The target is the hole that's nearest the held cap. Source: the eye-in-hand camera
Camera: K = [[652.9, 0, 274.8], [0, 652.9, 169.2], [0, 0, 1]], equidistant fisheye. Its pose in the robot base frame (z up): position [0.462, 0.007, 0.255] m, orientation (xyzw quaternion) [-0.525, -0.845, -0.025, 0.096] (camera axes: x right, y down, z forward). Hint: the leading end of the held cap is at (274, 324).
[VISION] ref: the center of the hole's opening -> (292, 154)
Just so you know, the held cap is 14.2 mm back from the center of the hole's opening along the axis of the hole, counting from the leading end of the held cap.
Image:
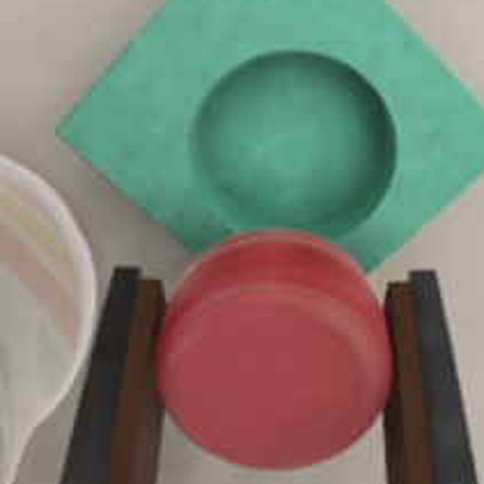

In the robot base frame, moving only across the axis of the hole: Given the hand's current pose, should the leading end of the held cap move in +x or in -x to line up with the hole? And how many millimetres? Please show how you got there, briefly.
Move right ≈ 2.4 mm, along [-0.42, 0.89, 0.20]
Move away from the camera ≈ -22.5 mm, along [0.80, 0.46, -0.39]
x: 2.4 × -0.42 + -22.5 × 0.8 = -19.0 mm
So: 19.0 mm -x

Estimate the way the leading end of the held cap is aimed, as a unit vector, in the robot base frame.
[-0.37, 0.04, -0.93]

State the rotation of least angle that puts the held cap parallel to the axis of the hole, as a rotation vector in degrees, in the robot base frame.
[-2, 4, 1]

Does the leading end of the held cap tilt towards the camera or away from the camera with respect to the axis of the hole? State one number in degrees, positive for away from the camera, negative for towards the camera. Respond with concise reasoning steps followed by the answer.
Leading end at (274, 324)
10 mm back along its center line: (273, 358)
If it were straight, that would be at (273, 363)
The difference has a component of 4.8 px towards the camera
At about 5.7 px/mm, that's 4.8 / 5.7 = 0.8 mm
Its tail end leans asin(0.8 / 10) = 5° that way, so its leading end points away from the camera
So: 5

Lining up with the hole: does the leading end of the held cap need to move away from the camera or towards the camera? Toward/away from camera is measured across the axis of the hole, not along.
Towards

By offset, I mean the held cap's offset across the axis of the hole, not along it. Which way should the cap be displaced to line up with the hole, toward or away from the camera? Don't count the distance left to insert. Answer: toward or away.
toward

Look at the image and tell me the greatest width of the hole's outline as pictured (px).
209

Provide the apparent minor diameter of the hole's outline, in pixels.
197

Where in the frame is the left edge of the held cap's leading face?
(171, 321)

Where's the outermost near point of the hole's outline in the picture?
(294, 50)

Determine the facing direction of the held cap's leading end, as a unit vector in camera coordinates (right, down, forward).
[0.02, -0.26, 0.97]

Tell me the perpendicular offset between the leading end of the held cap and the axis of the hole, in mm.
22.6
